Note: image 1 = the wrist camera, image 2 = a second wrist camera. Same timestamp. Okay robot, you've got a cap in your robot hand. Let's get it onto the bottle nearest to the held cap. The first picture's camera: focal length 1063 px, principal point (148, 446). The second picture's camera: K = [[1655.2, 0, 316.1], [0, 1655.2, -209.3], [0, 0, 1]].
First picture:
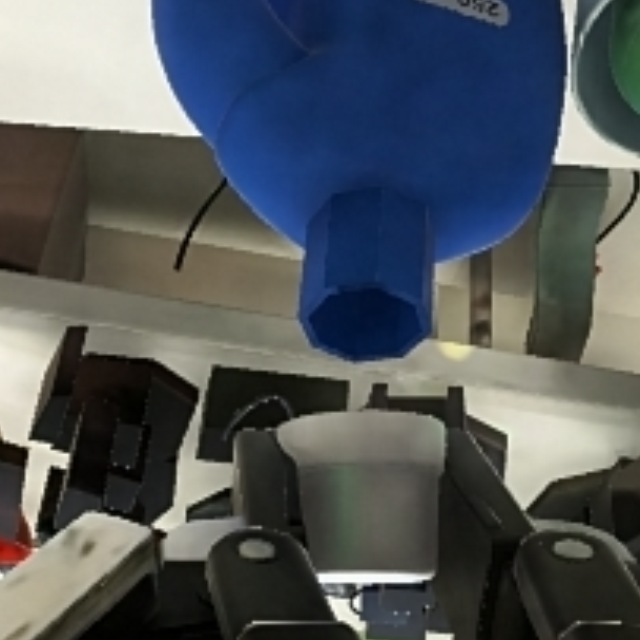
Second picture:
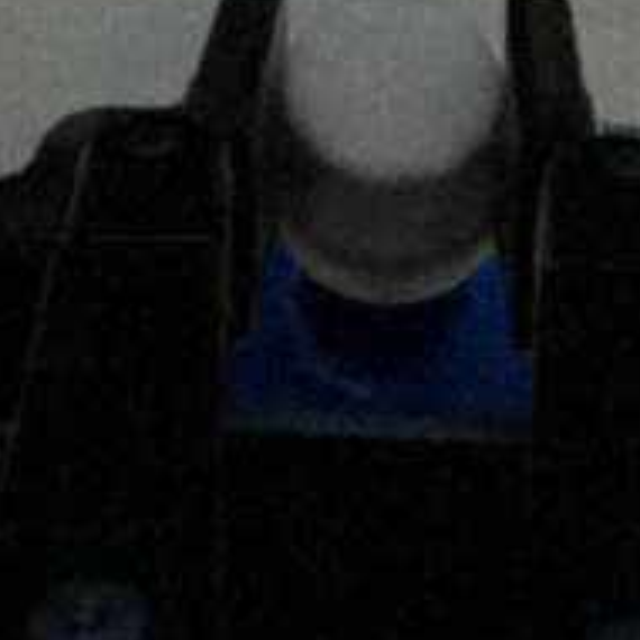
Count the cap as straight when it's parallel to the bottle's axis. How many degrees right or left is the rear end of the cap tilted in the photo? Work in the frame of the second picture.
6° left.
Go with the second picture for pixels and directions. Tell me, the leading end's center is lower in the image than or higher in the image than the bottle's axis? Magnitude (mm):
Higher, 10.2 mm
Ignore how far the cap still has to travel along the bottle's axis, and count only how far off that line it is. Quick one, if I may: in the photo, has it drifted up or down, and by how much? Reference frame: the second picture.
Up, 10.2 mm
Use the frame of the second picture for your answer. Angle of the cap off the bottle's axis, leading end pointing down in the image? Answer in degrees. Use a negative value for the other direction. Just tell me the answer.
20
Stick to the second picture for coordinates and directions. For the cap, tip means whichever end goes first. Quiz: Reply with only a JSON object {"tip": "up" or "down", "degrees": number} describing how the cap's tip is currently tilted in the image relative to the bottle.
{"tip": "down", "degrees": 20}
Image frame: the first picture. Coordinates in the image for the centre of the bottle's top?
(364, 324)
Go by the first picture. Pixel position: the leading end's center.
(359, 428)
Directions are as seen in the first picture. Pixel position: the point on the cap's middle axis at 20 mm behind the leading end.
(362, 558)
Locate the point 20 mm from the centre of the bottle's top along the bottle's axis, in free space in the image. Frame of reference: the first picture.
(357, 436)
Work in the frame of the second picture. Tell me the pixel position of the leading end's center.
(388, 191)
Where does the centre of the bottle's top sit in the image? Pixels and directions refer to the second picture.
(382, 298)
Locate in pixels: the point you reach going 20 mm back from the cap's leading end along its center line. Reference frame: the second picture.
(391, 96)
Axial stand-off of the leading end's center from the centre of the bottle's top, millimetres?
12.1 mm
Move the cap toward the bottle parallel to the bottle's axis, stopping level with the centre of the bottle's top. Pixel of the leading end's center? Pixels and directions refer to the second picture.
(373, 204)
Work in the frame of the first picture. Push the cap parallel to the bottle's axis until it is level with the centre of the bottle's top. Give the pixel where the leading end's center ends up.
(363, 363)
